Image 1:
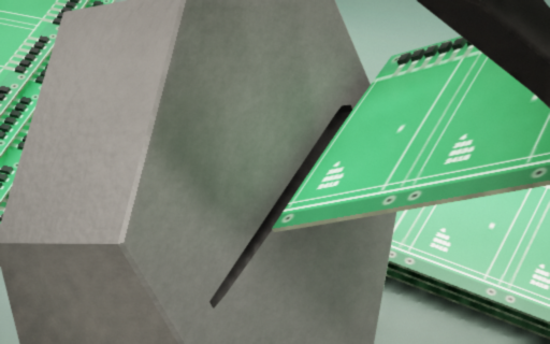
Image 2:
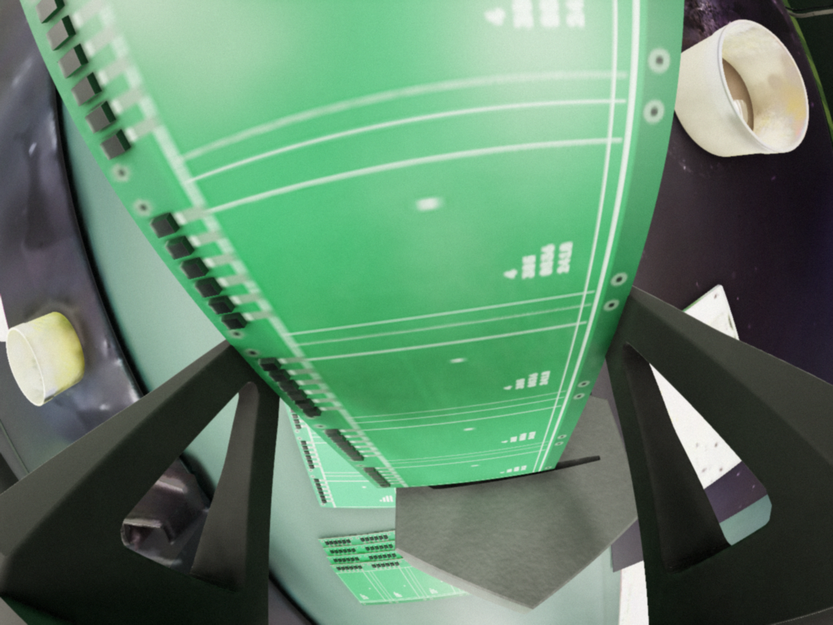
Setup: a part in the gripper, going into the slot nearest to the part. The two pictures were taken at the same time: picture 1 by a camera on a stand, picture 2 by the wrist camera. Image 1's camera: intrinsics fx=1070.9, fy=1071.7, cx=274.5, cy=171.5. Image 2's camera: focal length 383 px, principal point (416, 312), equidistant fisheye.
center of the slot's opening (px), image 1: (288, 197)
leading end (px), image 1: (337, 135)
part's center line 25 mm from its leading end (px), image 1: (411, 118)
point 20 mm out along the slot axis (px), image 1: (351, 196)
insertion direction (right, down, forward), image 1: [-0.80, 0.03, 0.60]
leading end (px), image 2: (465, 480)
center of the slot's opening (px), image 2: (514, 472)
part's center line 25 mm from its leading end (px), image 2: (460, 465)
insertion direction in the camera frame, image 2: [0.17, 0.74, 0.65]
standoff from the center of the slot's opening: 5.7 mm
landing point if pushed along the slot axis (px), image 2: (465, 485)
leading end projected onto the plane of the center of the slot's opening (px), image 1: (320, 136)
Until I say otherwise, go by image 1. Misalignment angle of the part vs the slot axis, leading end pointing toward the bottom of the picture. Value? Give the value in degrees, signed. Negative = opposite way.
7
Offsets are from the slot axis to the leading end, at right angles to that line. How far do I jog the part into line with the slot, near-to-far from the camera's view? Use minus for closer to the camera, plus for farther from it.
-16.4 mm
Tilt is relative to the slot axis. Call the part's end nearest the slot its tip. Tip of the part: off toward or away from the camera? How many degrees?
Away, 5°
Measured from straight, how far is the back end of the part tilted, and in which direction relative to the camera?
5°, toward the camera
